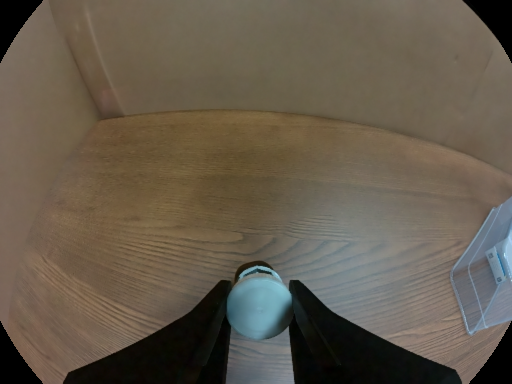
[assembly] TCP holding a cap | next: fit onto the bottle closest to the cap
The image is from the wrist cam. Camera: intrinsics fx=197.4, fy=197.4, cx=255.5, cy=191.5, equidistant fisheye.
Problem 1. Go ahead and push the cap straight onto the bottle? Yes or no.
No. Tilt the cap's back end 14° up in the image, pivoting on its bottom. Move the cap 8.5 mm up in the image. Then slide it straight on.
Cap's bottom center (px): [259, 302]
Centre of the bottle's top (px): [258, 287]
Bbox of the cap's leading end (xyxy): [229, 273, 290, 329]
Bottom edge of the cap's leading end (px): [259, 329]
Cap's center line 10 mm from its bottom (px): [259, 307]
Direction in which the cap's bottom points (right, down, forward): [0.01, 0.33, 0.94]
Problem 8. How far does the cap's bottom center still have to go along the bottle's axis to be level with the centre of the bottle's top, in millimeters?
Hard to tell from nearly end-on: about 0 to 11 mm. A side view would settle it.
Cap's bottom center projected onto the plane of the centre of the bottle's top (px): [259, 302]
